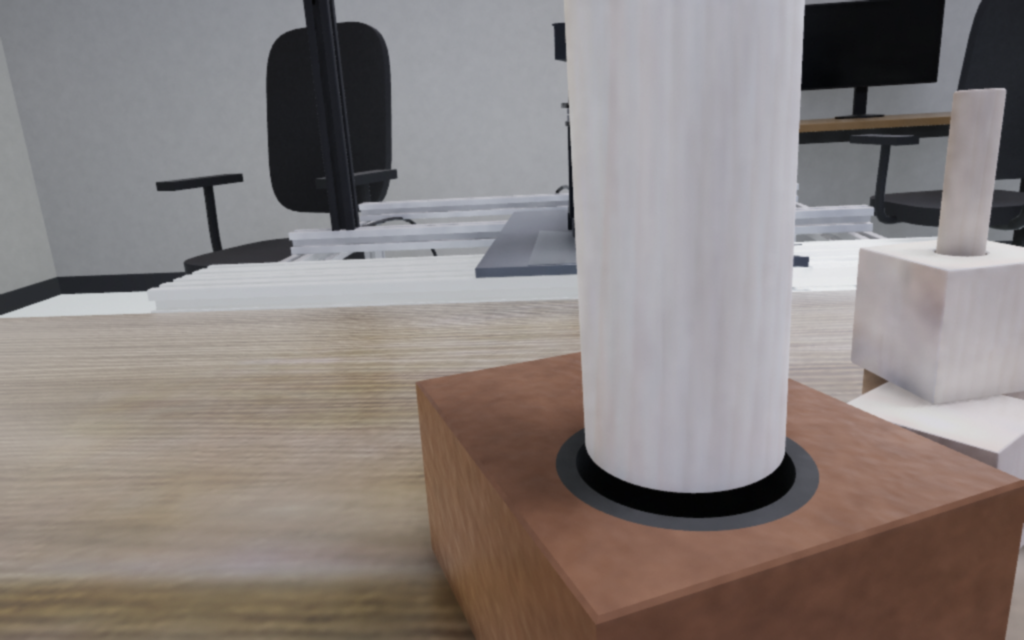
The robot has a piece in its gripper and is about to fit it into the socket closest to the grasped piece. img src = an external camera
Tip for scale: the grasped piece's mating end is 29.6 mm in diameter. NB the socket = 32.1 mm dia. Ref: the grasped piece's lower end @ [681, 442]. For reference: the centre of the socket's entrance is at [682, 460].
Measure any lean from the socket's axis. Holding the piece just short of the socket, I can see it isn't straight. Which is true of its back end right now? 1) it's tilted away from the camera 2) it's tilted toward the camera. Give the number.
2

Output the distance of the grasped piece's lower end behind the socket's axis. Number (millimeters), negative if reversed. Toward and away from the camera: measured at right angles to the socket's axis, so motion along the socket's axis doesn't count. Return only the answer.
+2.1

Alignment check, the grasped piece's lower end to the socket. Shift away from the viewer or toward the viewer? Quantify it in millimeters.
Toward, 2.1 mm

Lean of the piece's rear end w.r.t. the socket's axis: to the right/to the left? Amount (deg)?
0 deg

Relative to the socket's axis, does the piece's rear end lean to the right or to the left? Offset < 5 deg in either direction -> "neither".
neither
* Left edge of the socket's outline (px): [576, 454]
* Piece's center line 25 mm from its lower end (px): [681, 285]
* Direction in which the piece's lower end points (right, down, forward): [0.07, 0.95, 0.30]
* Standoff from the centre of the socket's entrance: 1.9 mm
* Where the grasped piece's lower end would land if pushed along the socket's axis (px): [681, 454]
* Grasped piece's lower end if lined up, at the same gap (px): [682, 449]
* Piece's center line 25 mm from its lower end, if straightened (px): [683, 284]
